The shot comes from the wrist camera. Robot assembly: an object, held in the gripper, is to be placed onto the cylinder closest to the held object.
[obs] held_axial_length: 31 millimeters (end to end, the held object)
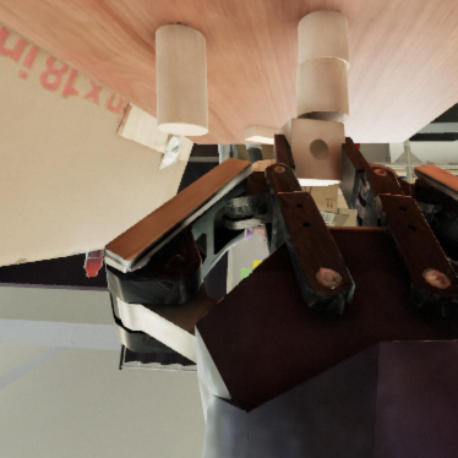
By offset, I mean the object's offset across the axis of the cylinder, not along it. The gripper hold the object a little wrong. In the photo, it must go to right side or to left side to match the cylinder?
Right side

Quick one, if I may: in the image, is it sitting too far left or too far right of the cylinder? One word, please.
left

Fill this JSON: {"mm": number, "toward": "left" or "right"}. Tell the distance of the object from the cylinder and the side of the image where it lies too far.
{"mm": 8, "toward": "left"}
